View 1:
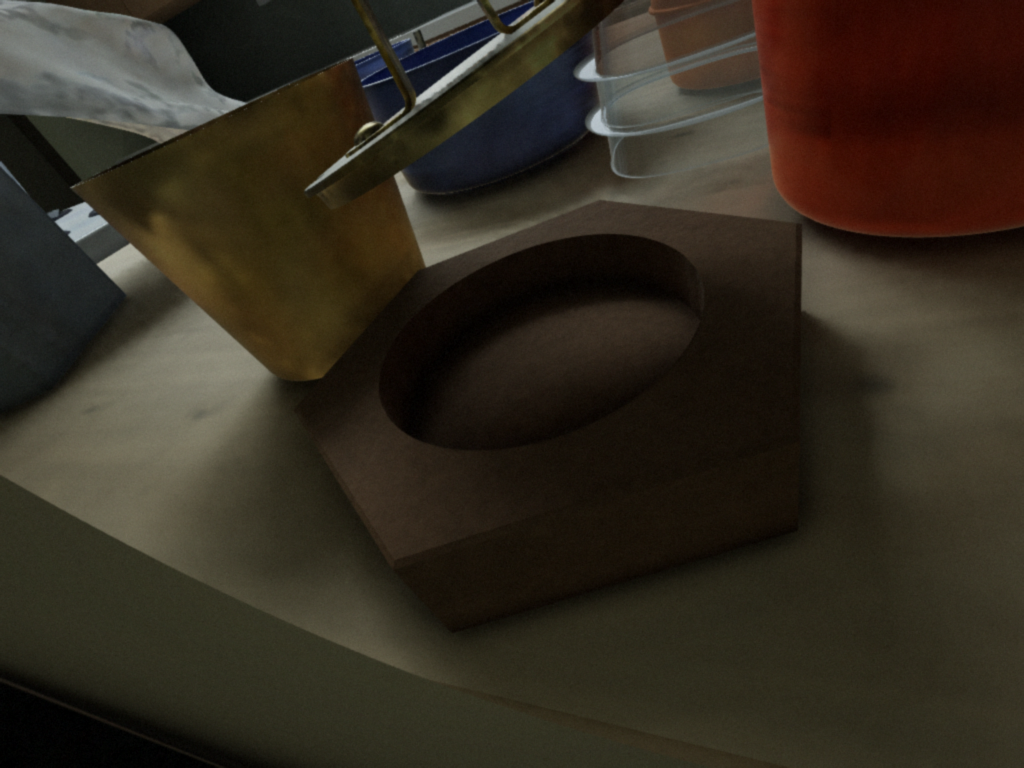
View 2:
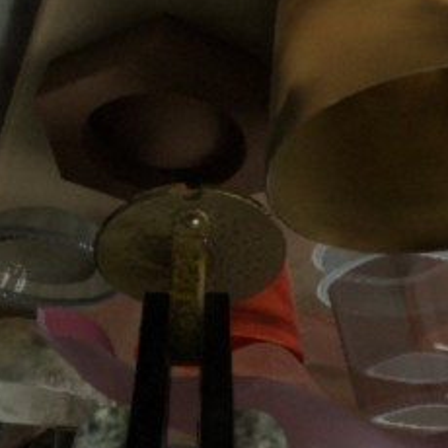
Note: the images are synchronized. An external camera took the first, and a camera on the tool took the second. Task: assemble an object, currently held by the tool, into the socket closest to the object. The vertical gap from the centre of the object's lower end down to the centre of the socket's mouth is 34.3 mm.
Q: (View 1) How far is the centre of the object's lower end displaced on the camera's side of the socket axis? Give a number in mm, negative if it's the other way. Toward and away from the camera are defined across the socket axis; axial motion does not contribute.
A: -11.7
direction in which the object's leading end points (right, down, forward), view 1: [0.52, 0.69, 0.50]
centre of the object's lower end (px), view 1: x=473, y=98
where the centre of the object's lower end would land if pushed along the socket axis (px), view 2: x=196, y=156
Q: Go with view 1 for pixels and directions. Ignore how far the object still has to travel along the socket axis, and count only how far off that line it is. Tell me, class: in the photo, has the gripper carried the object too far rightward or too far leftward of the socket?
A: It has carried it too far rightward.
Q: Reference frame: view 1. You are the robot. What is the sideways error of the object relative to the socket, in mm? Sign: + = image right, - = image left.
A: +3.7 mm
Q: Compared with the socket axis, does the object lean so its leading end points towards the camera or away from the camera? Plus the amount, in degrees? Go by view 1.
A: towards, 4.6 deg
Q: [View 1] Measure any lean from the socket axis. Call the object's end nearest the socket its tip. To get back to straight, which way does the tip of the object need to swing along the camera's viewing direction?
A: Away from the camera
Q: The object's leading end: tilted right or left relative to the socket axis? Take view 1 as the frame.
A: right
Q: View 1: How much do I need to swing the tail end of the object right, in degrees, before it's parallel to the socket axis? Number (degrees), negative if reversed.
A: +11.8
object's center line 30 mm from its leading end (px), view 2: x=193, y=344
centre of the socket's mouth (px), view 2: x=164, y=149
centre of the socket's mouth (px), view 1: x=531, y=320
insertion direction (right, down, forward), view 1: [0.33, 0.73, 0.60]
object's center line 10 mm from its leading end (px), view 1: x=434, y=31
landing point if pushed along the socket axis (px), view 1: x=539, y=284
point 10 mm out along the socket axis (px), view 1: x=512, y=272
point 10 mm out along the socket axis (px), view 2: x=161, y=172
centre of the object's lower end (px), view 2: x=190, y=246
